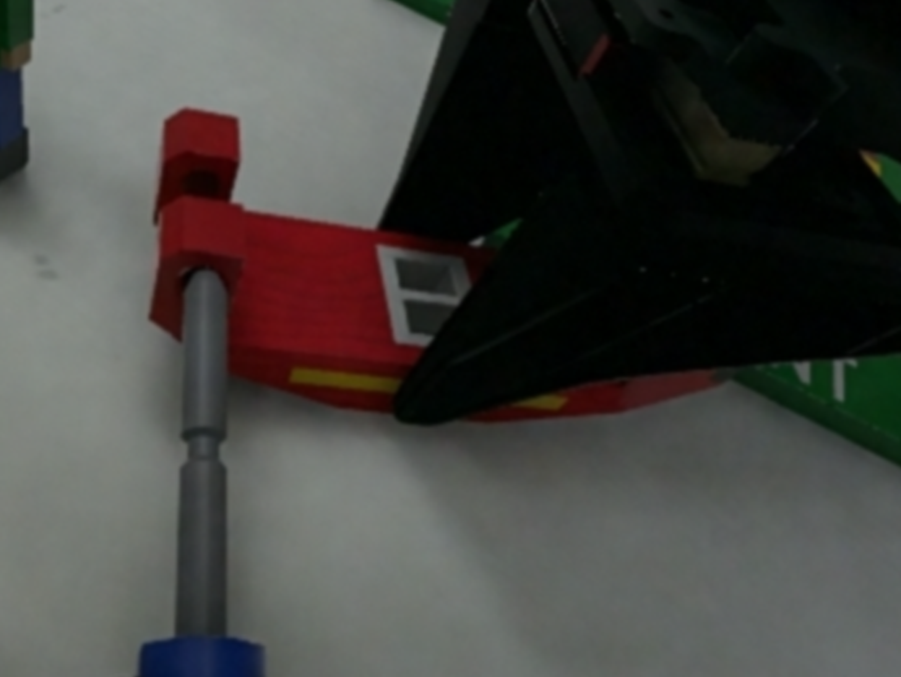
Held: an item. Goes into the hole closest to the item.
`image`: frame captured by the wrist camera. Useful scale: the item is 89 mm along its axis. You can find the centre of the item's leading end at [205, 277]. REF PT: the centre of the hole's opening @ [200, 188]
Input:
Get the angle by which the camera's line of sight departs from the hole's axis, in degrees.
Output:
39.7 deg
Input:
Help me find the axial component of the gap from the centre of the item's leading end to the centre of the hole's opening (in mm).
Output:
30 mm
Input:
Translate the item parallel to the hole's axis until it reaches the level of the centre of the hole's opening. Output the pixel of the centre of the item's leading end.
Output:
[204, 174]
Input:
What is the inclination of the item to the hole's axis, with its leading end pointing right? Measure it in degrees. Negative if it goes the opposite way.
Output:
+1.2
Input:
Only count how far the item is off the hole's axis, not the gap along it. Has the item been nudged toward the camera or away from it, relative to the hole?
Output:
Toward it
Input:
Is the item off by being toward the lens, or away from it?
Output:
Toward the lens, 4 mm.
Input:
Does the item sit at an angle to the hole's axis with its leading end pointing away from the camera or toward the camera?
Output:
Toward
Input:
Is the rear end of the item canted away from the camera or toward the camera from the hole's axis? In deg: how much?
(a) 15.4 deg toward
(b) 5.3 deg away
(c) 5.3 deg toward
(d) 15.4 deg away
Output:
b
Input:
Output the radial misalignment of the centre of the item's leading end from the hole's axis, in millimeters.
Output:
4 mm
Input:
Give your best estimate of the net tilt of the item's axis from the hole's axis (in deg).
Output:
5.5 deg
